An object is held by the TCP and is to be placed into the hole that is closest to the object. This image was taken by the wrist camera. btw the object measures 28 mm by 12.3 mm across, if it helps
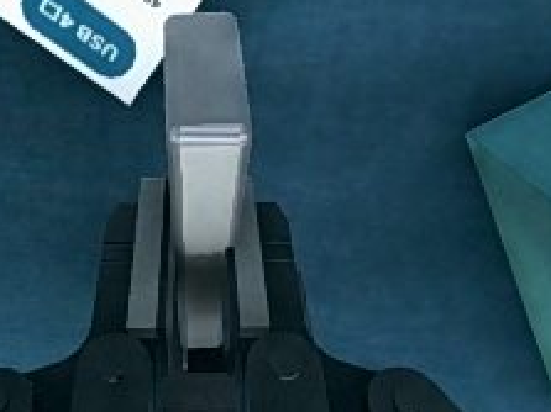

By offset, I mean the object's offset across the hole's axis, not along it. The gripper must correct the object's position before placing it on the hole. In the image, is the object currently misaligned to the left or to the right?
To the left

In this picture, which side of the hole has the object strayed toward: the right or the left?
It has strayed toward the left.

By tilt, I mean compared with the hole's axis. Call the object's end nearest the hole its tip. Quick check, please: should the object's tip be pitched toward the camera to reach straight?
Yes

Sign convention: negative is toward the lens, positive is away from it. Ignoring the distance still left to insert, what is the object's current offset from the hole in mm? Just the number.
6.3

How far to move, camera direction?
6.3 mm toward the camera.

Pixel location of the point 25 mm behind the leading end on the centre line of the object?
(200, 269)

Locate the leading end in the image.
(199, 305)

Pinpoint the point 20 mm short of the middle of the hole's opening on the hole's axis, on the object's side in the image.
(205, 291)

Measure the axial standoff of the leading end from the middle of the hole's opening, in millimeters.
3.3

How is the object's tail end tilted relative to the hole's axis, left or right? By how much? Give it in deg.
1 degree right

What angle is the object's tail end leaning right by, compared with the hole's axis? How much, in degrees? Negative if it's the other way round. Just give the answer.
1

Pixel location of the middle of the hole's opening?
(205, 328)

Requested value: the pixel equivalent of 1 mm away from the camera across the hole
2.9

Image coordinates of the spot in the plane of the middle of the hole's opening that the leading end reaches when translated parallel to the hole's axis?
(199, 311)

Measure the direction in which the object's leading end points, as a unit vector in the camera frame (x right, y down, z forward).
[0.01, 0.52, 0.85]
